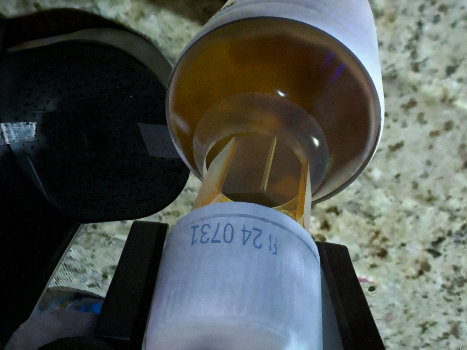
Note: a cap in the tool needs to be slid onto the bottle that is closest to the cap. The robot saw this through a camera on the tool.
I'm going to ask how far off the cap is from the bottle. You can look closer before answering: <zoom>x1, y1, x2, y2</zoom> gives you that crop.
<zoom>90, 60, 380, 350</zoom>
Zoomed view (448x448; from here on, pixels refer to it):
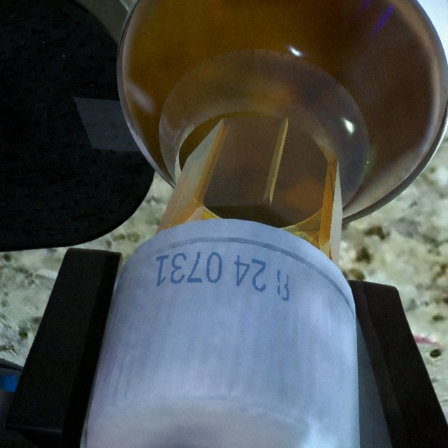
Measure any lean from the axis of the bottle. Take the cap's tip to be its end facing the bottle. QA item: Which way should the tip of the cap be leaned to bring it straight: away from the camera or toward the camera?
The tip should be leaned 6° away from the camera.
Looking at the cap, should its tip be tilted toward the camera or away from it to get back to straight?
away
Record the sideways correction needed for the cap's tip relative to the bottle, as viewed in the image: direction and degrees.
Right, 5°
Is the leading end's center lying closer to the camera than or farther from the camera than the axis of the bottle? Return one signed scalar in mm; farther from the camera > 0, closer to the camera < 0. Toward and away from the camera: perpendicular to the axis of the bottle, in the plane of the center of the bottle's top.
0.1
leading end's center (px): (234, 308)
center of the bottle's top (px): (243, 271)
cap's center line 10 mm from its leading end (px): (226, 372)
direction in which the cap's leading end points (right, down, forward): [0.11, -0.62, 0.78]
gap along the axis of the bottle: 7.4 mm
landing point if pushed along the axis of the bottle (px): (243, 272)
